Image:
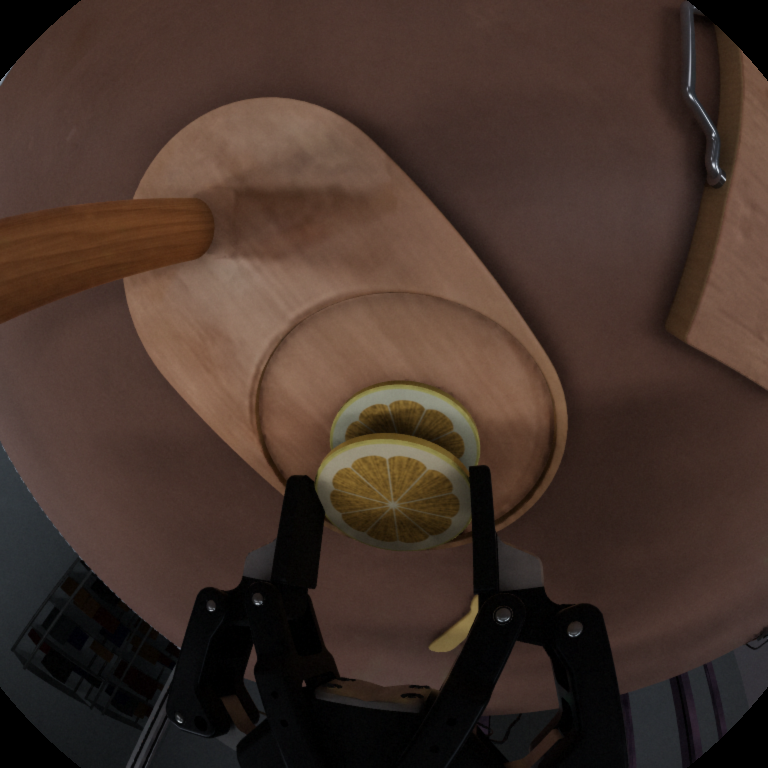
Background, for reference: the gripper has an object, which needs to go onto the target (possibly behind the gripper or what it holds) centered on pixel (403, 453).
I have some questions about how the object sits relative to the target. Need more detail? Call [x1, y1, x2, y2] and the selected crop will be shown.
[200, 300, 490, 590]
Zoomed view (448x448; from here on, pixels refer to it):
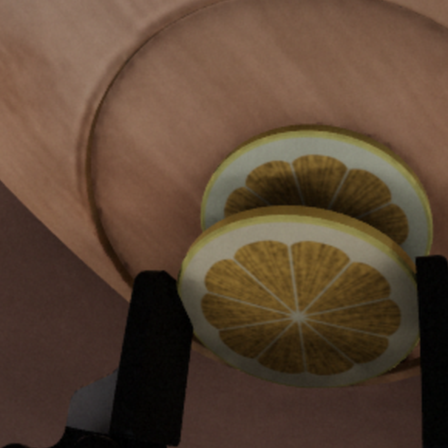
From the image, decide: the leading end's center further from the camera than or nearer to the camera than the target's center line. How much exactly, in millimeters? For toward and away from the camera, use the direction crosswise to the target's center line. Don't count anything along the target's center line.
8.9 mm further
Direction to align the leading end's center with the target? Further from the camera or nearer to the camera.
nearer
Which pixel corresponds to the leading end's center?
(300, 304)
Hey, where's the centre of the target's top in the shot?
(314, 237)
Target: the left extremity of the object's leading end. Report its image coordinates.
(181, 279)
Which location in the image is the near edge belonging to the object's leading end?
(319, 206)
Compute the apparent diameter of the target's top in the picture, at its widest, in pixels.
234
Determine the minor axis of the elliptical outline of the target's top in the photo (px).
182
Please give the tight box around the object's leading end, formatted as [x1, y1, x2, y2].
[181, 203, 425, 376]
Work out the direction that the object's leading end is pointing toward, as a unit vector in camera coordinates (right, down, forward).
[0.16, -0.46, 0.88]
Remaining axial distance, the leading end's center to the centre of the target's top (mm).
14.6 mm
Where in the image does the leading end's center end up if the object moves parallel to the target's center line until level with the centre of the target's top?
(308, 263)
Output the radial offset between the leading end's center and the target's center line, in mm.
8.9
